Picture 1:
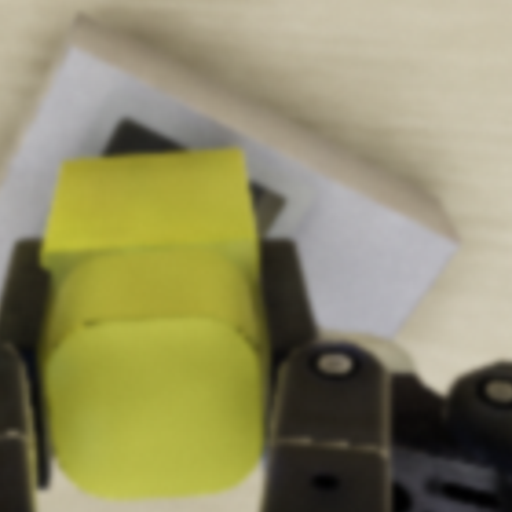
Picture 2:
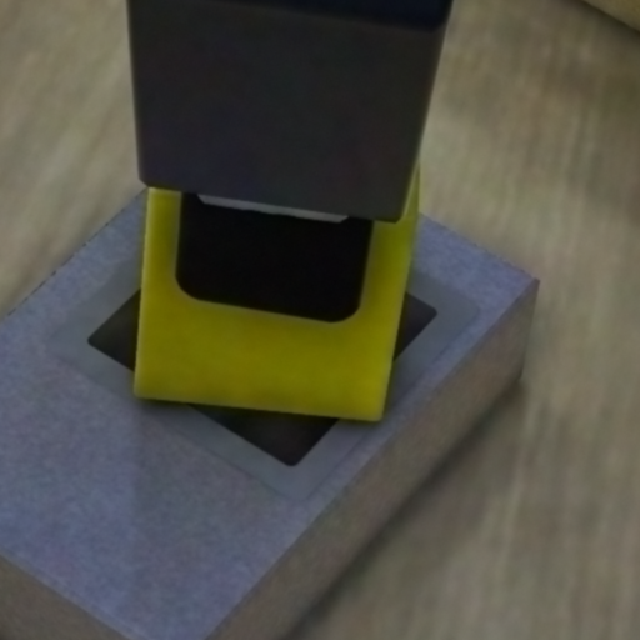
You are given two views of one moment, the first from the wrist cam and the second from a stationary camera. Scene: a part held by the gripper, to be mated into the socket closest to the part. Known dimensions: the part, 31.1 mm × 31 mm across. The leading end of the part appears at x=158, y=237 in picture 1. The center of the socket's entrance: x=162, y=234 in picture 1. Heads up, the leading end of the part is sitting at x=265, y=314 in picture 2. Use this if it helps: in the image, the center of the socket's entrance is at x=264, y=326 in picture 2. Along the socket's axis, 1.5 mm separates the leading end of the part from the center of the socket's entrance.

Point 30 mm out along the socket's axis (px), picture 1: x=162, y=316
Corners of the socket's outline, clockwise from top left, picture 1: x=122, y=115, x=289, y=199, x=198, y=341, x=39, y=267
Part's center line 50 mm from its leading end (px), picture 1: x=156, y=382
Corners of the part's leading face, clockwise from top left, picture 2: x=155, y=213, x=390, y=237, x=381, y=422, x=133, y=396
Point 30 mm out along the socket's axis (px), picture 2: x=277, y=164
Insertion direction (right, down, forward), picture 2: [-0.07, 0.66, 0.75]
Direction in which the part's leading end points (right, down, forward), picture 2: [-0.10, 0.66, 0.75]
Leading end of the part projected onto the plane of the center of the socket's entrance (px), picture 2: x=265, y=322
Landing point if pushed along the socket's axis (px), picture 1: x=158, y=233

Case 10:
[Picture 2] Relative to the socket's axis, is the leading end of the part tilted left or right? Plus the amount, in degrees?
Left, 1.6 degrees

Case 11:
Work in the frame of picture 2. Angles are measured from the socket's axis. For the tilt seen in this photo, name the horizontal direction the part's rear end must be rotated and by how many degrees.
Left, 1.6°

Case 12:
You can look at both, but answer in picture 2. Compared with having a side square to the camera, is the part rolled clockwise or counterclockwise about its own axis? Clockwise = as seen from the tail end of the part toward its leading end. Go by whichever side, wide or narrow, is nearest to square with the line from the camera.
Counterclockwise

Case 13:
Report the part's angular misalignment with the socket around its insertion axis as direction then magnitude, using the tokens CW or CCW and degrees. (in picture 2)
CCW 32.4

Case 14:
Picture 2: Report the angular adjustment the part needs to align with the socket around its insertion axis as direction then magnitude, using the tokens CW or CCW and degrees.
CW 32.4

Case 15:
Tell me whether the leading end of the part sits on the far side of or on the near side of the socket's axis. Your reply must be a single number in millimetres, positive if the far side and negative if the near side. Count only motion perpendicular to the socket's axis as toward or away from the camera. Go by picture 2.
0.7

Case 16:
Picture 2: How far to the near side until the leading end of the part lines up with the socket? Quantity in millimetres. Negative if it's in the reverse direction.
0.7
